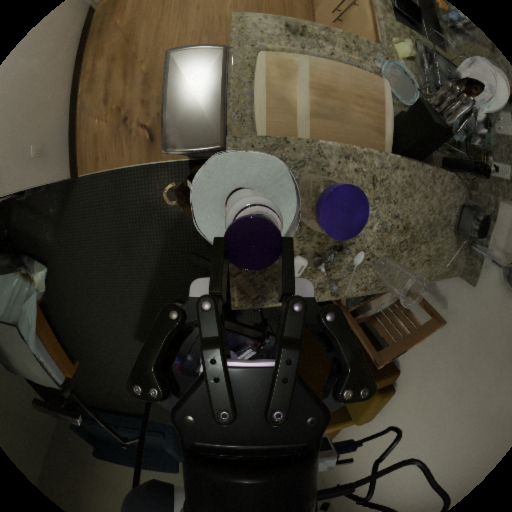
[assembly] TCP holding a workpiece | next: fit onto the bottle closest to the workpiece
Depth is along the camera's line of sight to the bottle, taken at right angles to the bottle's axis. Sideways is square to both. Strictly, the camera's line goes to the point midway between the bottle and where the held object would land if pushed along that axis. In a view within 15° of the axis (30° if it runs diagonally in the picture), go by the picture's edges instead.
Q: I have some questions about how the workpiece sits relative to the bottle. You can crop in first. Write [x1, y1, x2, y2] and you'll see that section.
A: [190, 200, 290, 300]
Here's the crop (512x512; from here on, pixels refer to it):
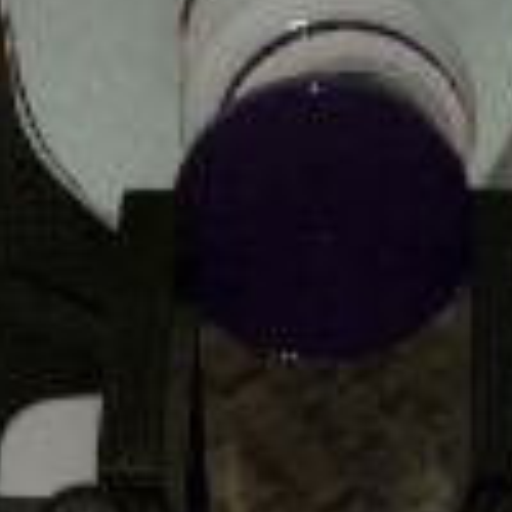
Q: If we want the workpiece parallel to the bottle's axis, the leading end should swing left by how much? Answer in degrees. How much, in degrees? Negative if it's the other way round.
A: 8.5
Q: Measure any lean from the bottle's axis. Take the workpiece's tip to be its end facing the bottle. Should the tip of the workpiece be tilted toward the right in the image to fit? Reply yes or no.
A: no
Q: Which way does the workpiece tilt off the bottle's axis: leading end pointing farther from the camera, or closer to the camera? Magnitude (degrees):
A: 0.6 degrees closer
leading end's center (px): (322, 216)
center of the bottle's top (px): (350, 166)
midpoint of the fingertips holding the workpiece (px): (322, 220)
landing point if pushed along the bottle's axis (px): (304, 168)
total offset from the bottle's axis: 6.7 mm
